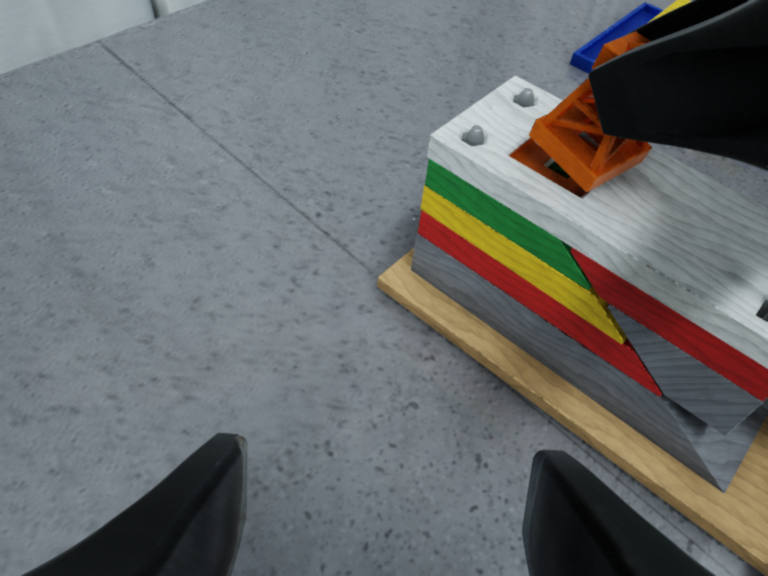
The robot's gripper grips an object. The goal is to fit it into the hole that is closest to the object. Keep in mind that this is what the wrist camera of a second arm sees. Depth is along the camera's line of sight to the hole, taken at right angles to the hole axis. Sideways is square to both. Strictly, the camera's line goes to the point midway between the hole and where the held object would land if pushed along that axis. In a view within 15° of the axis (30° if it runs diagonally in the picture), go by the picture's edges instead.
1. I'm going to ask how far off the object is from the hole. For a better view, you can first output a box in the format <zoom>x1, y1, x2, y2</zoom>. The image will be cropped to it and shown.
<zoom>480, 70, 710, 300</zoom>
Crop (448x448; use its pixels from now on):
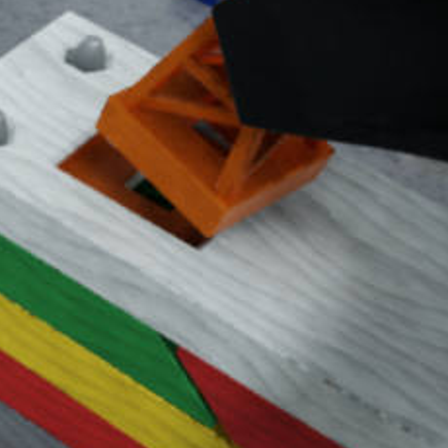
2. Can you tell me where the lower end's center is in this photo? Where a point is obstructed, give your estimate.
[203, 155]
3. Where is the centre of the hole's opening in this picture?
[168, 164]
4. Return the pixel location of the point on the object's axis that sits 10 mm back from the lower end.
[227, 114]
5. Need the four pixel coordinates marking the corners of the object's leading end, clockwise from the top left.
[91, 128], [202, 77], [315, 181], [205, 241]
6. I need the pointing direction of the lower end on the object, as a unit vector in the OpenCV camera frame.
[-0.16, 0.53, 0.84]
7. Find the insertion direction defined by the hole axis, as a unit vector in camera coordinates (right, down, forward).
[-0.07, 0.62, 0.78]
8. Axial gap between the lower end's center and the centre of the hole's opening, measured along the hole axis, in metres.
0.0057 m
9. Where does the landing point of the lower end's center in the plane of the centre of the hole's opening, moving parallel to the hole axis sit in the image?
[194, 179]
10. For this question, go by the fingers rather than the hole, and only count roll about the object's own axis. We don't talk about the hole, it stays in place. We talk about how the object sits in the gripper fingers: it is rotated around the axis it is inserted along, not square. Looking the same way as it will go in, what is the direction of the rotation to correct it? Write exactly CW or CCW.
CCW
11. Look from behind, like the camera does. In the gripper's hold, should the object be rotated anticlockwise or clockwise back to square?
It should be rotated anticlockwise by 12 degrees.
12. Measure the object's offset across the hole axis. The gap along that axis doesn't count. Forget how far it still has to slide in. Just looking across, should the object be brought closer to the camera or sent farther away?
farther away
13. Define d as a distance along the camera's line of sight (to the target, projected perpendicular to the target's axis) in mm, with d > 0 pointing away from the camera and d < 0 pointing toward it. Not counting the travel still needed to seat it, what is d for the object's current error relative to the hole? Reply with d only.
-2.0
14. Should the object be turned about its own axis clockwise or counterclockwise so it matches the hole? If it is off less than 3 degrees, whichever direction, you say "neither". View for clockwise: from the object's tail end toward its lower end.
Counterclockwise
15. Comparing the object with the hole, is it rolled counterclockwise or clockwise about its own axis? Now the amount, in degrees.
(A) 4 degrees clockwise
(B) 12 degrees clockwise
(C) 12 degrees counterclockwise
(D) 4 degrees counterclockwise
B
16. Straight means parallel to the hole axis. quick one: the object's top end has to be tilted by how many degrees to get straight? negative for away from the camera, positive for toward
-3°
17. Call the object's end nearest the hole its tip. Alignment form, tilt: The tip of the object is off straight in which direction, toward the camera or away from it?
The tip is off straight by 3° away from the camera.
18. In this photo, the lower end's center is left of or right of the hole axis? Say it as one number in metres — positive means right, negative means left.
0.0054
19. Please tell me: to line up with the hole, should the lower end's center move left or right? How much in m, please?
Left, 0.0054 m
